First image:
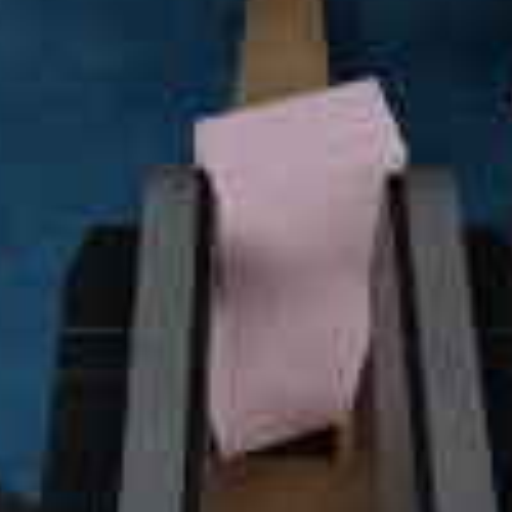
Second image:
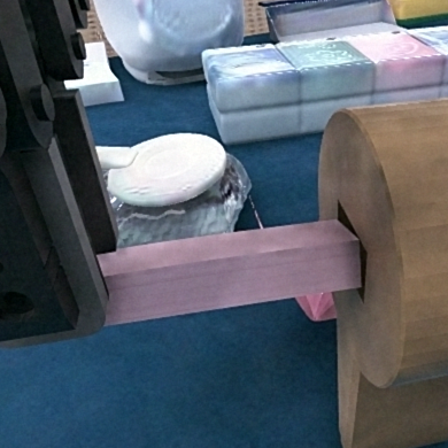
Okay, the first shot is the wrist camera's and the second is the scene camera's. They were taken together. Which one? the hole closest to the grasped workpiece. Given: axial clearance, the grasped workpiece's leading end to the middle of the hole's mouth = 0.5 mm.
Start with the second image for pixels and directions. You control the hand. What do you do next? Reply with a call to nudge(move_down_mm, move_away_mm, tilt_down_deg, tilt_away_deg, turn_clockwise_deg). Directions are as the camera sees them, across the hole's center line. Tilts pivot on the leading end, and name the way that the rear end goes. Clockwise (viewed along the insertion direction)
nudge(-0.2, -0.2, 1, 0, 19)
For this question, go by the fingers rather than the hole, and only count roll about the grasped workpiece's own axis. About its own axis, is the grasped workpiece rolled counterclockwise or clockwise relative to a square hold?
counterclockwise
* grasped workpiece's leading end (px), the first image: [275, 403]
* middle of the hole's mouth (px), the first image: [274, 406]
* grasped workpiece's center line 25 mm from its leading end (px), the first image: [282, 338]
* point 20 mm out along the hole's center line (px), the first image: [278, 354]
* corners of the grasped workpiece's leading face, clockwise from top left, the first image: [202, 386], [324, 350], [348, 419], [223, 459]
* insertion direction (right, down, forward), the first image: [-0.06, 0.60, 0.80]
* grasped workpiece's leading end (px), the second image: [348, 251]
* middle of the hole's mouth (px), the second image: [350, 249]
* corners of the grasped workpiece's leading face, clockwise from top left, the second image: [336, 219], [359, 239], [361, 287], [338, 260]
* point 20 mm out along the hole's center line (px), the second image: [265, 262]
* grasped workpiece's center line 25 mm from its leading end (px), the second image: [240, 266]
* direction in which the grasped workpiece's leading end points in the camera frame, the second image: [0.98, -0.13, 0.17]
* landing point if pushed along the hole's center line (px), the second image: [350, 250]
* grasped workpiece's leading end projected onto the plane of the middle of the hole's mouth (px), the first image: [275, 404]
